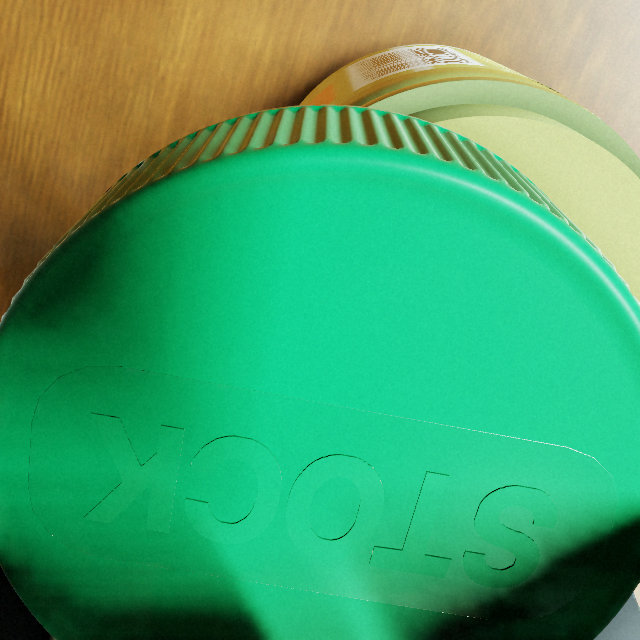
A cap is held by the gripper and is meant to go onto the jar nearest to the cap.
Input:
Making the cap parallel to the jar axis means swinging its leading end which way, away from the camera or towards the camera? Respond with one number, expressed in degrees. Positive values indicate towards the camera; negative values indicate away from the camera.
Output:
2
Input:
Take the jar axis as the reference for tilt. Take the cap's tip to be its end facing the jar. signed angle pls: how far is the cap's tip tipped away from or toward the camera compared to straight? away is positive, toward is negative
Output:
+2°
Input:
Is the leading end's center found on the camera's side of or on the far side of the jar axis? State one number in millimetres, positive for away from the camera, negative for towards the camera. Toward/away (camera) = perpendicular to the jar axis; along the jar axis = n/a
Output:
-5.7
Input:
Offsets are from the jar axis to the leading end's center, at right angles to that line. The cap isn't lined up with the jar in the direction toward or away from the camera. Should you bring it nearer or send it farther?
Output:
Farther
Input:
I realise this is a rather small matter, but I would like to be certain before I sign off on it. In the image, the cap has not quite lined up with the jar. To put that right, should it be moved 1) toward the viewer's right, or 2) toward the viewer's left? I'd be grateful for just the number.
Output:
1
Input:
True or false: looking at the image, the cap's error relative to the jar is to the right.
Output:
False
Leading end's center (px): (323, 399)
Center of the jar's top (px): (470, 327)
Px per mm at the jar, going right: 7.1
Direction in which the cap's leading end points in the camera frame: [0.00, -0.39, 0.92]
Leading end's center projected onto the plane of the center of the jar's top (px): (322, 324)
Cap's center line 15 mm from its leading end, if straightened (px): (325, 477)
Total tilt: 2°
